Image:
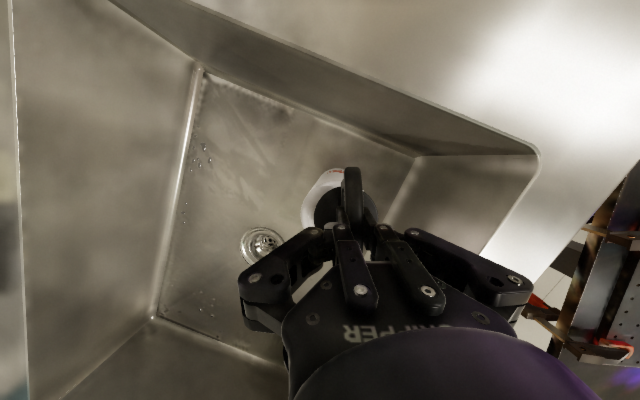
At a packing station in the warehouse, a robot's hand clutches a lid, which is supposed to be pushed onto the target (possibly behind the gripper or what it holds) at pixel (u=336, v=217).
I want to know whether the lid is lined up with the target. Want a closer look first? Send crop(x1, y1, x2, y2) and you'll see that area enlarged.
crop(270, 140, 440, 310)
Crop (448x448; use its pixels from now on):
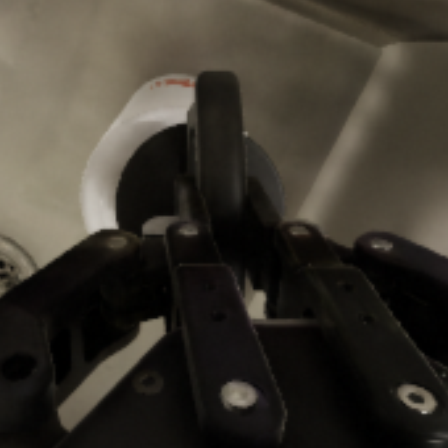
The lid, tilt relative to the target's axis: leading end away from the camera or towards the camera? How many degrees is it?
17° away
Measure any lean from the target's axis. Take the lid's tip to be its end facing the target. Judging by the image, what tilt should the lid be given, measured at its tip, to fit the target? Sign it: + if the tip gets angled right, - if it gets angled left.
7°
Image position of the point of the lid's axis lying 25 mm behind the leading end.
[202, 205]
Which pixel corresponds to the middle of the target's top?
[174, 205]
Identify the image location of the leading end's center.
[193, 203]
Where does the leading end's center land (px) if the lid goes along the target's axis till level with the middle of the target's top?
[192, 195]
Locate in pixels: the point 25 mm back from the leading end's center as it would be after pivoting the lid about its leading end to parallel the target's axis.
[195, 224]
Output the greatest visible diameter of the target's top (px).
184
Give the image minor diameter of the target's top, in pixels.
173
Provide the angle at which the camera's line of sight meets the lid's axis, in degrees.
8
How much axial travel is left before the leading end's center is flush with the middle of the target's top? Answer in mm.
Unclear from this far: probably 0 to 24 mm. A closer look would settle it.
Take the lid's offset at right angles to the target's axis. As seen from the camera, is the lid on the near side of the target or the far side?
near
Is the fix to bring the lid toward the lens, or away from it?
Away from the lens, 5 mm.
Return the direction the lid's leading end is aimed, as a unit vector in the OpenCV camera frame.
[-0.02, 0.05, 1.00]
